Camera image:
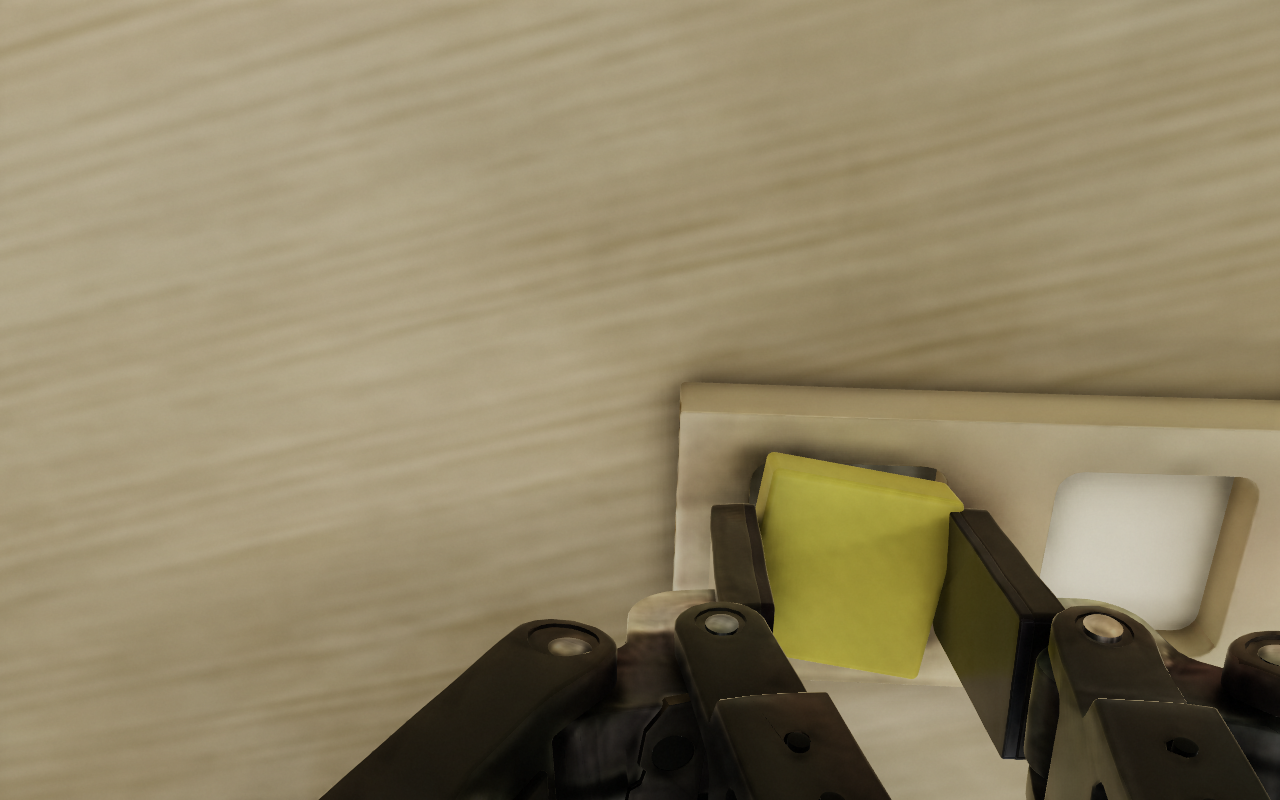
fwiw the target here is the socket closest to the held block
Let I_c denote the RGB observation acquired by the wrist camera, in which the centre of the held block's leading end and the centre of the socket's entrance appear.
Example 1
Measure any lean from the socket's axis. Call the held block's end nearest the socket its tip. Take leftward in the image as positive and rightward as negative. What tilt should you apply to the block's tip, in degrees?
-4°
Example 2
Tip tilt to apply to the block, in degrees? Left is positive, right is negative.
-4°
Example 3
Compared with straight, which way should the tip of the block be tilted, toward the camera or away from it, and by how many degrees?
Toward the camera, 8°
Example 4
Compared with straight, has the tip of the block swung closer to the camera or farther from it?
farther
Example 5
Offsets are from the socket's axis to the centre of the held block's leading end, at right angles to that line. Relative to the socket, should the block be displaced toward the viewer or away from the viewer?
Away from the viewer
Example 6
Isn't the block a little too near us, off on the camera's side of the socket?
Yes
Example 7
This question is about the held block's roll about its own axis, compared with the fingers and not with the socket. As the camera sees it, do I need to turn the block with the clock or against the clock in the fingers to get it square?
against
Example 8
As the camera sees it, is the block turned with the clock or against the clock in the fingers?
with
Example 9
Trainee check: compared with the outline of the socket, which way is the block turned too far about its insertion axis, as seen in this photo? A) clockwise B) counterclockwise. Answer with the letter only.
A
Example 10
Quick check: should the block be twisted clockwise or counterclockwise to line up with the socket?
counterclockwise
